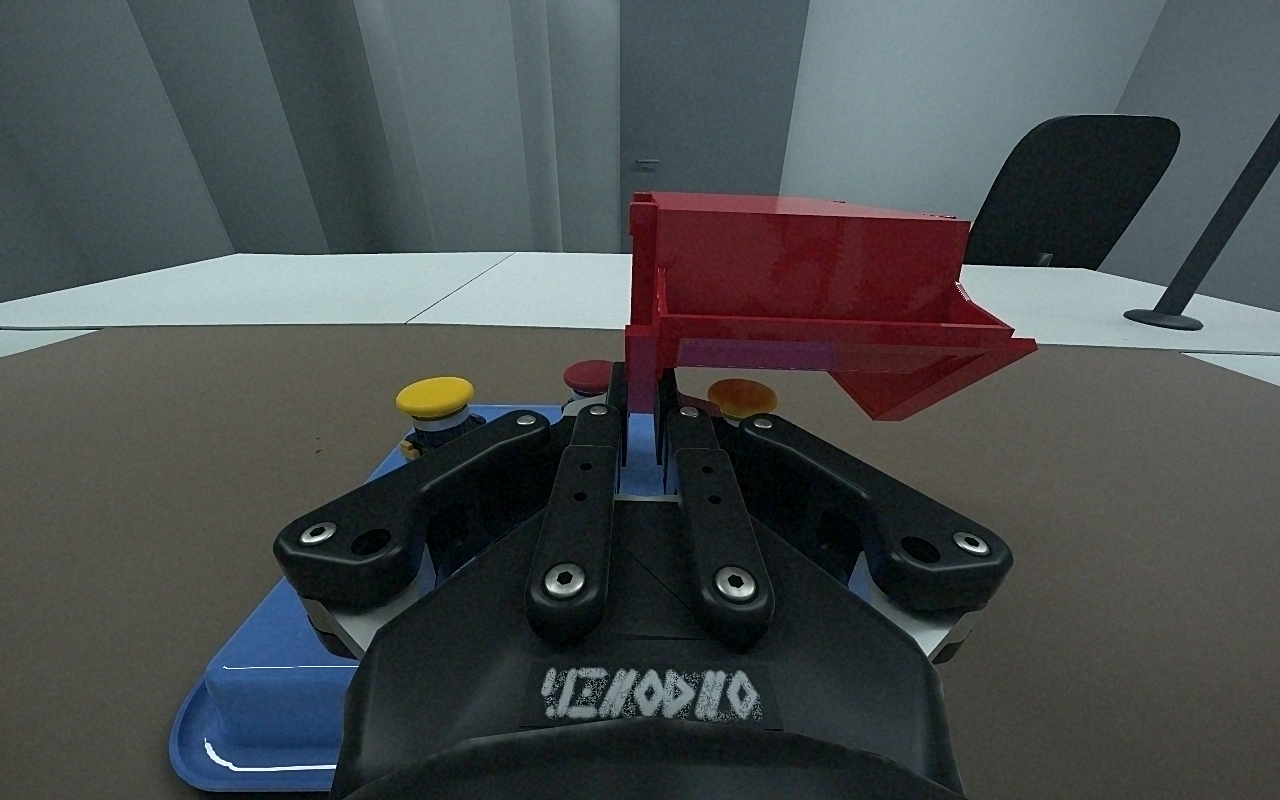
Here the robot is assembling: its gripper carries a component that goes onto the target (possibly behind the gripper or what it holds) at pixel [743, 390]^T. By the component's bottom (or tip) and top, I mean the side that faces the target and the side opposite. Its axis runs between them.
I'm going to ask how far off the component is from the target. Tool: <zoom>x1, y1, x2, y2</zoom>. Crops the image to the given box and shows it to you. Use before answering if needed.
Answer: <zoom>540, 140, 960, 560</zoom>
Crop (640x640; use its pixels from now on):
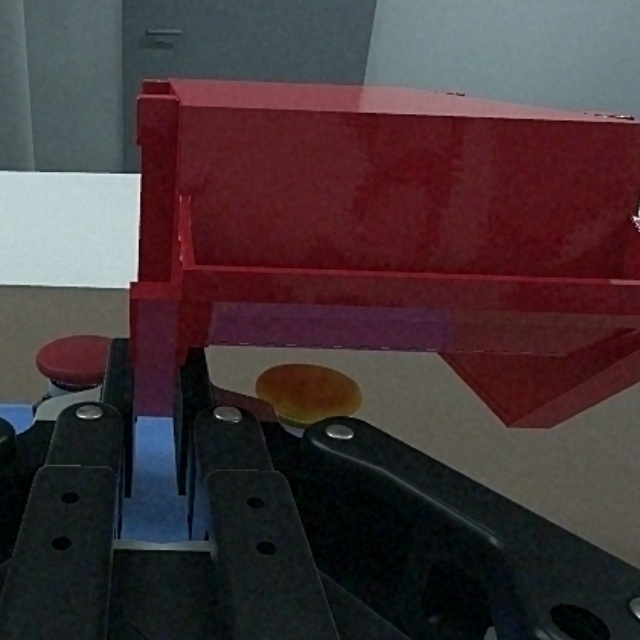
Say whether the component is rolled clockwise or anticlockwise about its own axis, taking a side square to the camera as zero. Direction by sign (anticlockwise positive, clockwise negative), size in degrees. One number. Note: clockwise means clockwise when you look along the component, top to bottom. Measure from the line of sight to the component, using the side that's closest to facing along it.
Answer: 14
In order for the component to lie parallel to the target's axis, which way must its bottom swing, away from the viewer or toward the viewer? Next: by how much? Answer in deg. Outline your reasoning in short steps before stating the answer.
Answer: If it were straight, the component would be seen about 68° from end-on
It's seen about 69° from end-on
Its top leans 69 - 68 = 1° away from the viewer, so its bottom points toward the viewer
So: Away, 1°
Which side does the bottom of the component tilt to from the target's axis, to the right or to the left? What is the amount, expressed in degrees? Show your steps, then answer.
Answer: Bottom at [290, 322]
50 mm back along its center line: [312, 178]
If it were straight, that would be at [309, 178]
The difference has a component of 2.3 px to the right
At about 3.17 px/mm, that's 2.3 / 3.17 = 0.7 mm
Its top leans asin(0.7 / 50) = 1° that way, so its bottom points to the left
So: Left, 1°
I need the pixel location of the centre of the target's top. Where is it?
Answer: [309, 382]
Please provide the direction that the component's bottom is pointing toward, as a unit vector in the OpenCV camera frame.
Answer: [-0.04, 0.88, 0.48]
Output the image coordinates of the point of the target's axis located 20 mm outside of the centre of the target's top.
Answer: [317, 332]
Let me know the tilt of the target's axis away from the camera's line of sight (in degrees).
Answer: 63°
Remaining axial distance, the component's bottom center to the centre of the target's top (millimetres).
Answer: 22.5 mm
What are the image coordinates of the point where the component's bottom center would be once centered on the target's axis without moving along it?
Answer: [318, 326]
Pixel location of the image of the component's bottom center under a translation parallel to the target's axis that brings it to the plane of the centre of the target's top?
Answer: [283, 378]
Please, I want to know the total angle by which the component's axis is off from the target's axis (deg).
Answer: 1°
